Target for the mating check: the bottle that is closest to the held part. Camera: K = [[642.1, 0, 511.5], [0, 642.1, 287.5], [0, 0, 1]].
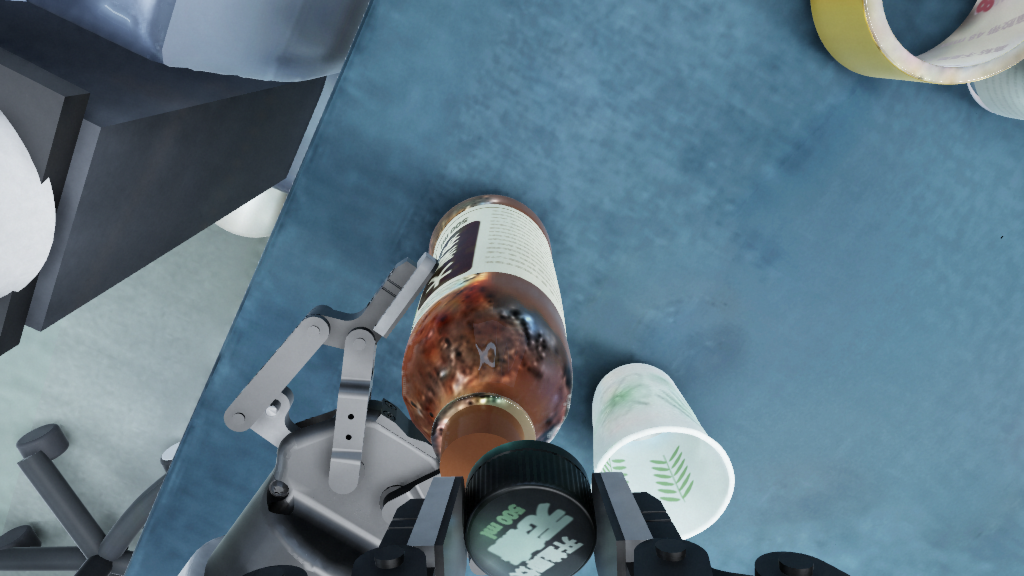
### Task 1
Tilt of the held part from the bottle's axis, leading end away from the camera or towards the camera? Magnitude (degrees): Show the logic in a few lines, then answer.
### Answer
Leading end at [527, 491]
10 mm back along its center line: [528, 520]
If it were straight, that would be at [527, 520]
The difference has a component of 0.4 px towards the camera
At about 3.41 px/mm, that's 0.4 / 3.41 = 0.1 mm
Its back end leans asin(0.1 / 10) = 1° that way, so its leading end points away from the camera
=> away, 1°
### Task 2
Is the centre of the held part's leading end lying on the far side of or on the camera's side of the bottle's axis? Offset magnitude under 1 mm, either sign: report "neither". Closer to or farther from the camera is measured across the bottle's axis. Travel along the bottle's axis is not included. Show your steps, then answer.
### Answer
Leading end at [527, 491], bottle at [481, 468]
Gap along the axis ≈ 26.8 mm
Pushed straight on, it lands at [527, 428]
Its miss has a component of 42.2 px towards the camera
Scale that way ≈ 2.87 px/mm
Offset = 42.2 / 2.87 = 14.7 mm
=> camera's side
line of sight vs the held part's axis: 39°
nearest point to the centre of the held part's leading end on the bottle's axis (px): [475, 535]
